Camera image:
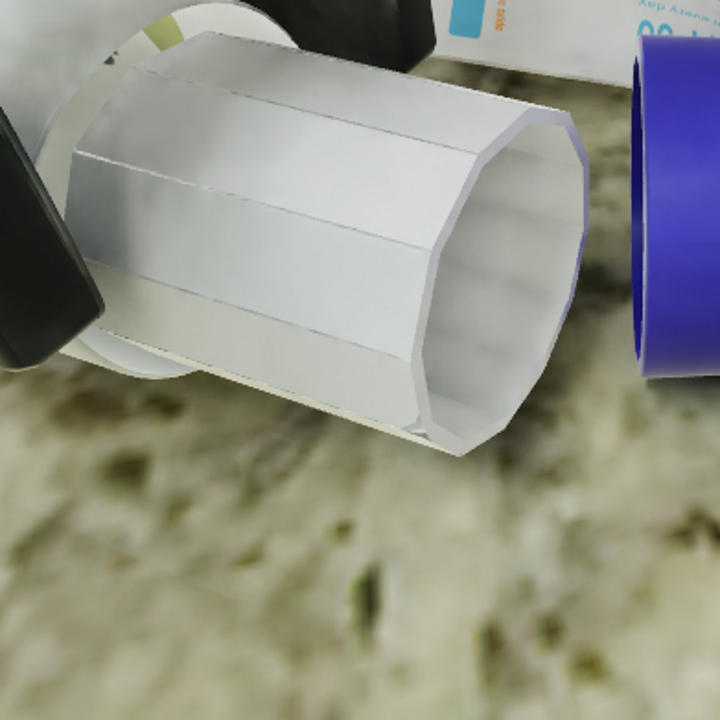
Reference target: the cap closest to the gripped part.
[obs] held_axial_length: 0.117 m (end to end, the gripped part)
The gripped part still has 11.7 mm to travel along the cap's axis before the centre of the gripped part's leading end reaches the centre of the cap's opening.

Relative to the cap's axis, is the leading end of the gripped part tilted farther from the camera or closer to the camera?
Closer

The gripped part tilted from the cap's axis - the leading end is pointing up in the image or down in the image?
Down

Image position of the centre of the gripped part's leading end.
(517, 279)

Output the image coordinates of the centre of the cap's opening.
(637, 208)

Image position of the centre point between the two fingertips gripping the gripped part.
(196, 165)

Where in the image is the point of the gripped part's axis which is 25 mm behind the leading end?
(285, 215)

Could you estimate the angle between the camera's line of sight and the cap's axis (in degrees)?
88

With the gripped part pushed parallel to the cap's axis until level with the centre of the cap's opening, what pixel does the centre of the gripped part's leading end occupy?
(645, 278)
